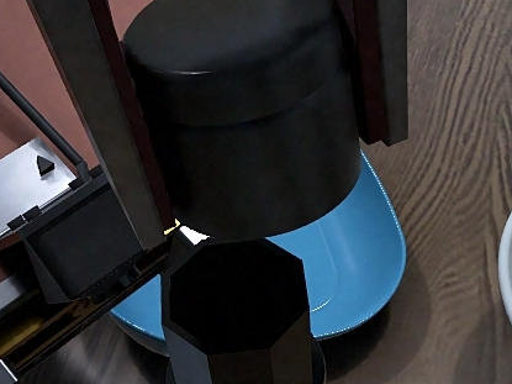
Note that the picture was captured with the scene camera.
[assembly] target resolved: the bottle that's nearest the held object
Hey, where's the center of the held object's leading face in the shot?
[261, 171]

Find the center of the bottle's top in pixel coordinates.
[233, 291]

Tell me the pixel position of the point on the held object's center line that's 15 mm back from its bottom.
[242, 89]

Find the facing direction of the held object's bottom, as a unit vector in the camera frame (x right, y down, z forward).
[0.17, 0.76, 0.63]

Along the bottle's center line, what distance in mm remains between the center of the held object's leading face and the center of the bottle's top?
19.5 mm

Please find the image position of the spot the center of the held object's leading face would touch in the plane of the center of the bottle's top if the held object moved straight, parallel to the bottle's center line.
[268, 252]

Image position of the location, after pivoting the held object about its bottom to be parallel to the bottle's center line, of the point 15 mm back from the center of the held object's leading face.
[255, 96]

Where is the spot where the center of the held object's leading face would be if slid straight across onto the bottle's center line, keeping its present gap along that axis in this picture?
[222, 211]

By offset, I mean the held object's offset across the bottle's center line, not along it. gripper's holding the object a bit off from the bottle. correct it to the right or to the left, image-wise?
to the left

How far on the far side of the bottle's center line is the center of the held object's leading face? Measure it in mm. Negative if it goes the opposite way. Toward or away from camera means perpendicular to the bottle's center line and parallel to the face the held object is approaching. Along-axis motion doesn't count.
7.4

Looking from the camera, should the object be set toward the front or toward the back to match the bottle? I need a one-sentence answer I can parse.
It should be set toward the front.

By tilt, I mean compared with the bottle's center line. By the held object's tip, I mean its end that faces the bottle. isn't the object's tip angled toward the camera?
yes

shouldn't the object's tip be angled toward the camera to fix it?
no
